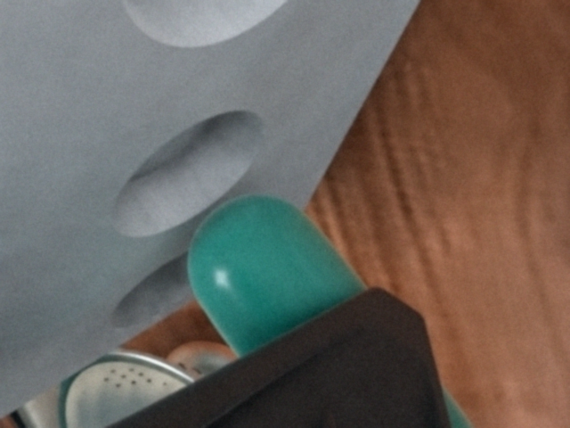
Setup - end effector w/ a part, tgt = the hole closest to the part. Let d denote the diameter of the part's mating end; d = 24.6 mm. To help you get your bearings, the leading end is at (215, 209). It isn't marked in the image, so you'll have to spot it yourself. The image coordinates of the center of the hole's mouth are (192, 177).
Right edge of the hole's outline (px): (264, 123)
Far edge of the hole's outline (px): (212, 203)
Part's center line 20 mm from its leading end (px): (285, 298)
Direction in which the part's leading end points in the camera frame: [-0.62, -0.79, 0.01]
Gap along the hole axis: 0.3 cm
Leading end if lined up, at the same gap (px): (203, 191)

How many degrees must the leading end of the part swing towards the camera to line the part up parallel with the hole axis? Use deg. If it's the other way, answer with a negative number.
-15

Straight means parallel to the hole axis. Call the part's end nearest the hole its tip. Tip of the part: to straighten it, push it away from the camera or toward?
Away

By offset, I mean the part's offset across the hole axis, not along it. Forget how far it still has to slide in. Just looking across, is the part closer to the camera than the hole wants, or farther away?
farther away
